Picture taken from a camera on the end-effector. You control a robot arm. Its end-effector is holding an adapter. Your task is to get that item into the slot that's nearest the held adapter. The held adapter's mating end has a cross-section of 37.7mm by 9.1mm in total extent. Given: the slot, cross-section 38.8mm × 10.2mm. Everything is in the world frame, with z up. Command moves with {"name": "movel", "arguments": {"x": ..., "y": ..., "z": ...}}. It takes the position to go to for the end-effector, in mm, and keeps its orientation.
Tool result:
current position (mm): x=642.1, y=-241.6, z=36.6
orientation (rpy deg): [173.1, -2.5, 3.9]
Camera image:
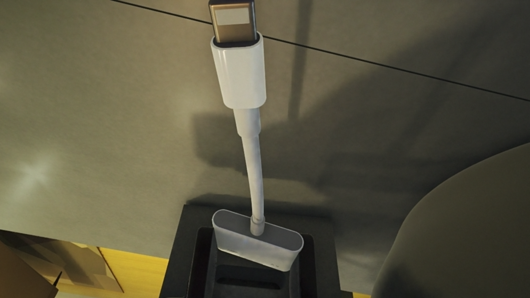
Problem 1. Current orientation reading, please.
[173.1, -2.5, 3.9]
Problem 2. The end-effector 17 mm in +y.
{"name": "movel", "arguments": {"x": 642.1, "y": -224.6, "z": 36.6}}
